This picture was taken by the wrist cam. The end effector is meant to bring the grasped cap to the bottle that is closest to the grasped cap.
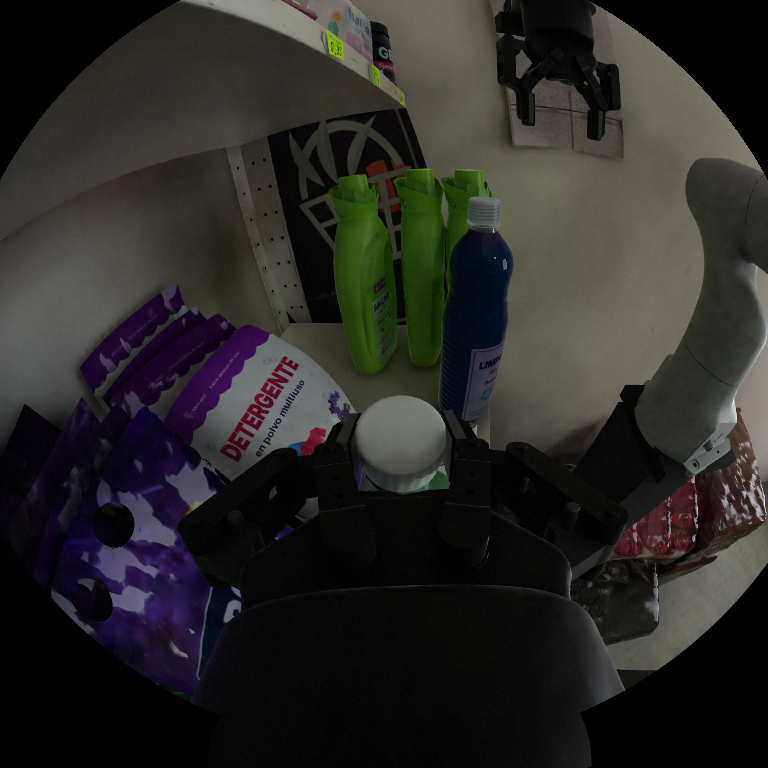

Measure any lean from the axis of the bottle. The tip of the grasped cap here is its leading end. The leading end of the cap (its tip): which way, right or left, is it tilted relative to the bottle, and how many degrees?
Left, 2°

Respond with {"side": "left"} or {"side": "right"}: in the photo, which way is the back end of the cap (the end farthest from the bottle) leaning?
{"side": "right"}

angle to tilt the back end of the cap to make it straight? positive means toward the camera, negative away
-13°

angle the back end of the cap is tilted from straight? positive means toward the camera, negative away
+13°

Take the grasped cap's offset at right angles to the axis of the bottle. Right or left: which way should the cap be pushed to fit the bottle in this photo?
It should be pushed to the left.

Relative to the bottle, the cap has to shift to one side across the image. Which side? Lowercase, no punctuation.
left
